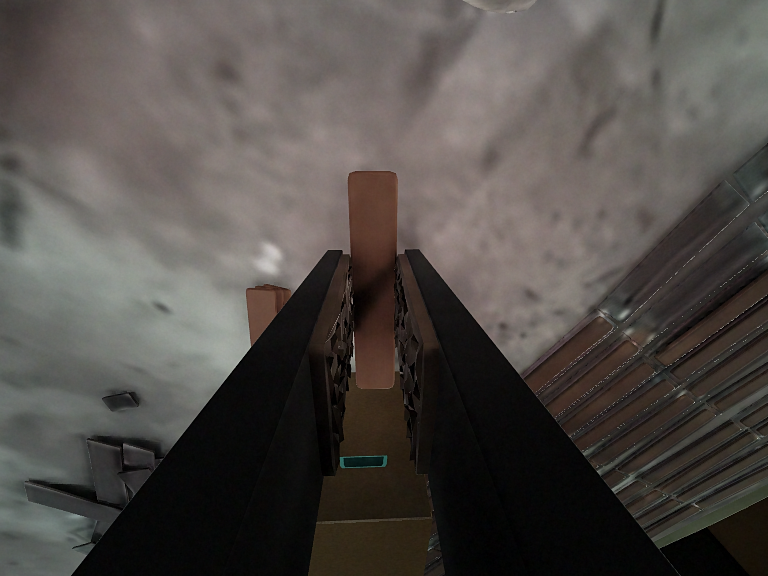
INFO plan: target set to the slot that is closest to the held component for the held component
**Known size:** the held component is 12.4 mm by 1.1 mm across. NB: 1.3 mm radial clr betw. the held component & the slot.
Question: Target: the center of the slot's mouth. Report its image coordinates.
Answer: (363,461)

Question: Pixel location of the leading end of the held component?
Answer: (375,388)

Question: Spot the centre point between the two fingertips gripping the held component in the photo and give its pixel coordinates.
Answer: (374,294)

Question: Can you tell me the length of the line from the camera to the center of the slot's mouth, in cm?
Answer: 12.4 cm

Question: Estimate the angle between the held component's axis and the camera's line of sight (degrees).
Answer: 49 degrees

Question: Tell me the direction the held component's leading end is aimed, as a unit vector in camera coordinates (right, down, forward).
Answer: [0.00, 0.93, 0.37]

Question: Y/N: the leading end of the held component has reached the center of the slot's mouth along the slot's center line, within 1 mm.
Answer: no

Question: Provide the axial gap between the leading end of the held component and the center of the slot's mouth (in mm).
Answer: 33.0 mm

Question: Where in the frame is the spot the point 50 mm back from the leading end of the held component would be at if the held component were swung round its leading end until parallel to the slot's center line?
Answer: (376,238)

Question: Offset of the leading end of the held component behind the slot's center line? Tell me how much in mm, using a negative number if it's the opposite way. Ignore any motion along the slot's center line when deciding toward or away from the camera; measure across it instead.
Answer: +2.2

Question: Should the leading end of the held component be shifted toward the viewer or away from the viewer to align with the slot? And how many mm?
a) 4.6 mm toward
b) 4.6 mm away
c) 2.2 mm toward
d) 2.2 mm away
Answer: c

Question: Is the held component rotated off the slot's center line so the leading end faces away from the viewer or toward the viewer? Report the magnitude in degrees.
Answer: toward, 4 degrees

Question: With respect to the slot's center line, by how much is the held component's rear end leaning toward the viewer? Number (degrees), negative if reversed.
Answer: -4

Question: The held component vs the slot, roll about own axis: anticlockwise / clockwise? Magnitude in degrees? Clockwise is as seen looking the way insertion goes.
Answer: clockwise, 2 degrees

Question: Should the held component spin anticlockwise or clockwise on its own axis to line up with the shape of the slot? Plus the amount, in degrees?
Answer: anticlockwise, 2 degrees

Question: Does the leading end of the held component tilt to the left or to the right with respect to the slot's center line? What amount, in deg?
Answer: right, 1 degree

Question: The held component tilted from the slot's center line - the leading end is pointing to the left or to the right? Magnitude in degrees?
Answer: right, 1 degree

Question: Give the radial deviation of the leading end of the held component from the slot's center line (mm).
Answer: 4.6 mm
